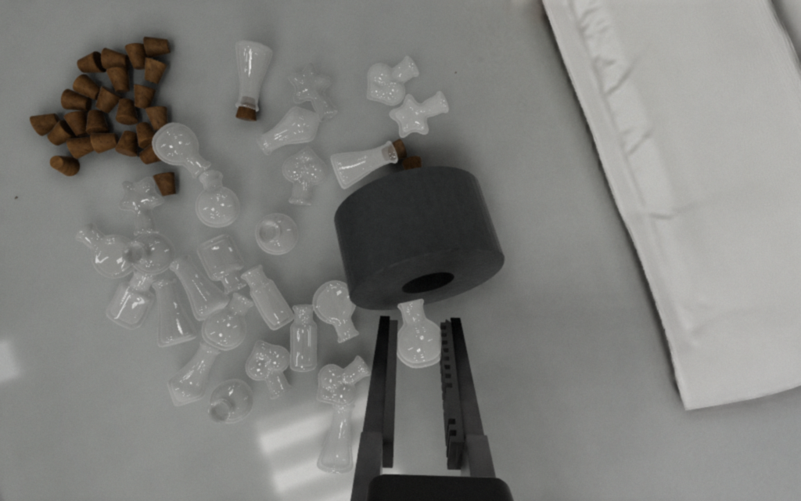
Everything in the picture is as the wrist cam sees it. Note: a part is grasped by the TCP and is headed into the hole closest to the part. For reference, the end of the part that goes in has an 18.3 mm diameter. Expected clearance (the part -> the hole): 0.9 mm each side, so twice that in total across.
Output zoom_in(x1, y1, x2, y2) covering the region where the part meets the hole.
zoom_in(340, 220, 510, 390)
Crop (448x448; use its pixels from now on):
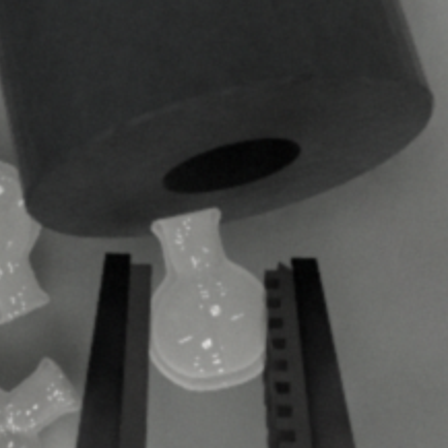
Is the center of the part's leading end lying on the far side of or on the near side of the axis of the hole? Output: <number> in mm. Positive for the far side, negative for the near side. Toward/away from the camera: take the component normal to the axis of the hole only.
1.8
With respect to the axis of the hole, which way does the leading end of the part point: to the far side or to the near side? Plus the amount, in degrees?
Near side, 15°
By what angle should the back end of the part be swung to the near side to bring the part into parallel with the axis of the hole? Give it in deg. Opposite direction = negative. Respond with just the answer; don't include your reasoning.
15
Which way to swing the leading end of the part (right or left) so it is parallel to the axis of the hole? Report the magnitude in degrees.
Left, 1°
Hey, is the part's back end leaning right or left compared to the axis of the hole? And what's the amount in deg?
Left, 1°
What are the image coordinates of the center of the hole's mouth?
(232, 166)
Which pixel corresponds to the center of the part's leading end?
(184, 214)
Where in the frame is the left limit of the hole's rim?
(162, 185)
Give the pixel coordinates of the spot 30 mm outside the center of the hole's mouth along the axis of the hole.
(289, 378)
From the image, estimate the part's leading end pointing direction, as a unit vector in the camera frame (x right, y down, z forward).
[-0.23, -0.97, 0.12]
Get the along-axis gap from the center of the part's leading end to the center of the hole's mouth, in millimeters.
4.4 mm
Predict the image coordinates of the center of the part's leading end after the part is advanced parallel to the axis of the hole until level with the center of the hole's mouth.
(176, 185)
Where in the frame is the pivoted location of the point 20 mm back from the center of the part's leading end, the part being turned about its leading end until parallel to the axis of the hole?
(219, 353)
